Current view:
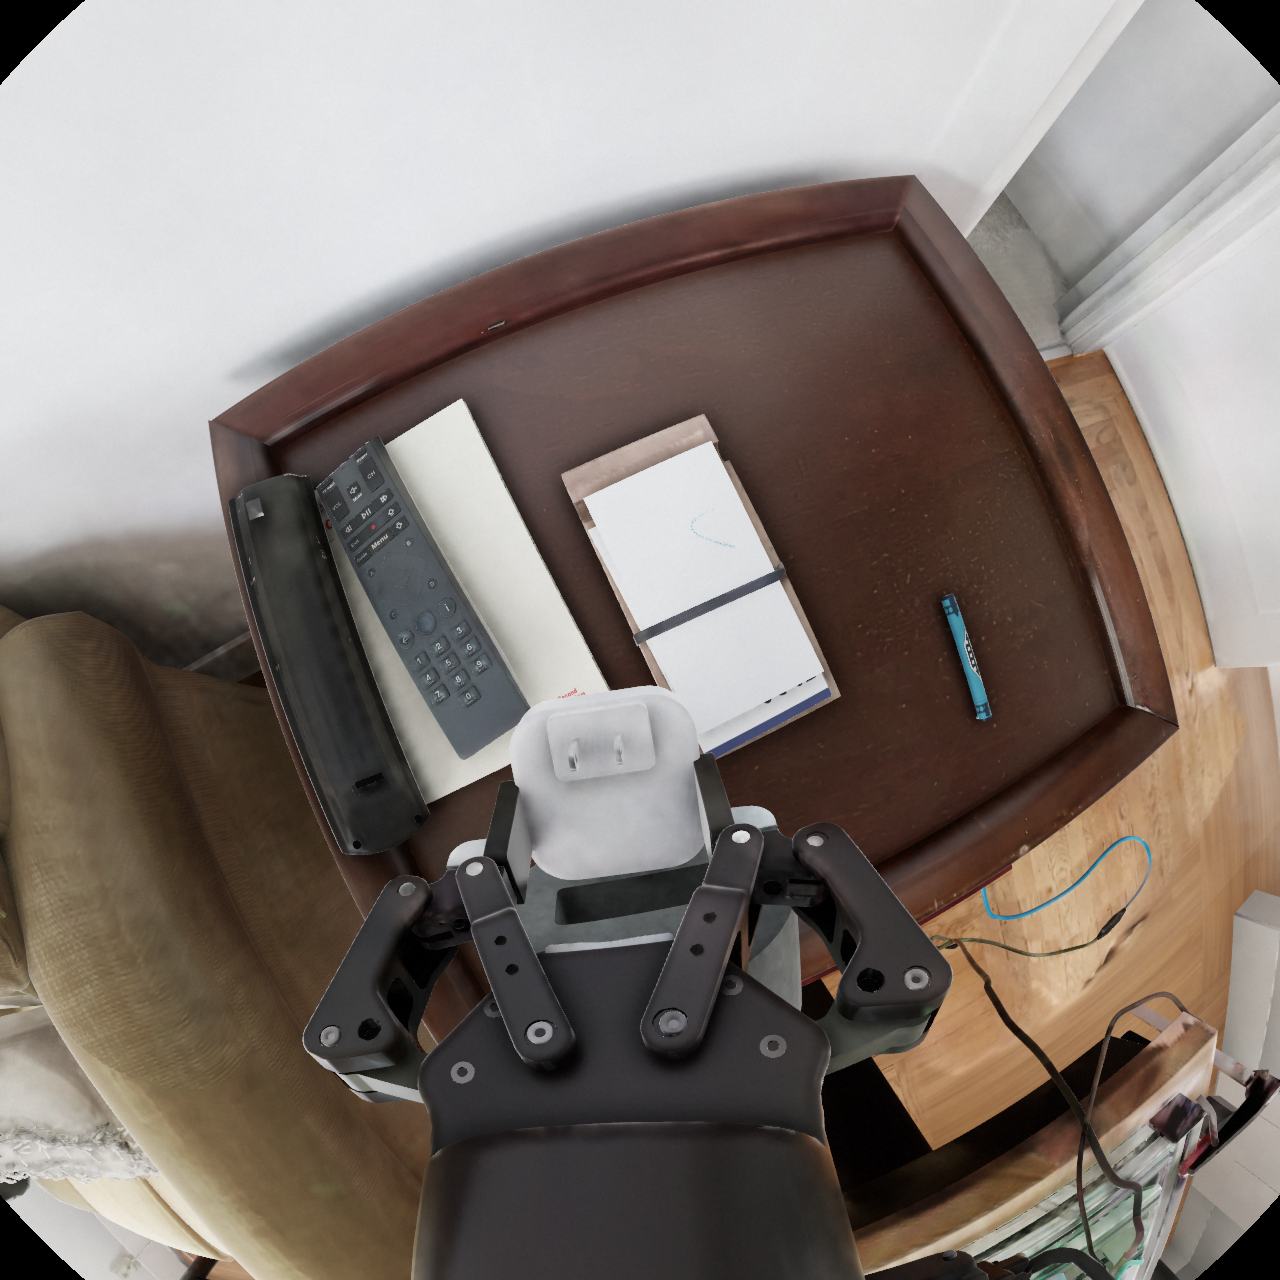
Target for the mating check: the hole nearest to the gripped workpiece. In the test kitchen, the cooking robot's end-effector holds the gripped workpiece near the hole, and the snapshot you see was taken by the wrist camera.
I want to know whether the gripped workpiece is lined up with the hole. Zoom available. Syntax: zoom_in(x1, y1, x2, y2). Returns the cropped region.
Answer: zoom_in(530, 680, 840, 990)
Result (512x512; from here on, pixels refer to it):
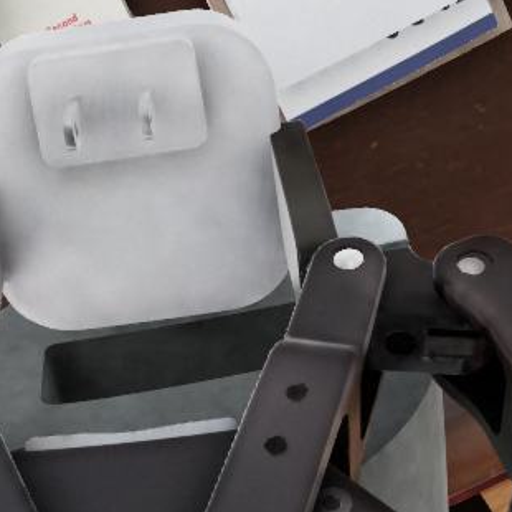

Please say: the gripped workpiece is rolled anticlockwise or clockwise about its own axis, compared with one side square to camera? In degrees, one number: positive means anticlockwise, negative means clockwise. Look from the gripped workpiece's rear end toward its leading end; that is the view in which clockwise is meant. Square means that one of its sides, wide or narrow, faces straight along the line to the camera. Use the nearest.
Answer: -5

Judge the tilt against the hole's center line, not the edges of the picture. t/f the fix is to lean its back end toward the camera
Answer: true

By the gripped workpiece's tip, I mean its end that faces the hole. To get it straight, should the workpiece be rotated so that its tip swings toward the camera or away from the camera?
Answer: Away from the camera

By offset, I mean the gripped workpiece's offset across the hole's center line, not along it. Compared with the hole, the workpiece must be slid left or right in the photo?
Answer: Right

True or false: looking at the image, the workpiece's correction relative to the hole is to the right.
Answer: True

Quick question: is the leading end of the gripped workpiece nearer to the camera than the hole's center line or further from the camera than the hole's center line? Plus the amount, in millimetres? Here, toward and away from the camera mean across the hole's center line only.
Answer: Further, 3 mm

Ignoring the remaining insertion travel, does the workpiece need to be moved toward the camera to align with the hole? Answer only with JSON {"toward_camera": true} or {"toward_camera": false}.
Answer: {"toward_camera": true}
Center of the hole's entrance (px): (184,352)
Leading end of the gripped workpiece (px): (153,300)
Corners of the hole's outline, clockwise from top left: (45,344), (317,296), (338,355), (38,407)
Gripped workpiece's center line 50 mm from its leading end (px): (115,76)
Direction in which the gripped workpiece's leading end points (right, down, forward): [0.14, 0.98, 0.13]
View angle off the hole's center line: 55°
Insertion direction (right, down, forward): [0.18, 0.97, 0.18]
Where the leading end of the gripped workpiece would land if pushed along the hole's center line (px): (165,349)
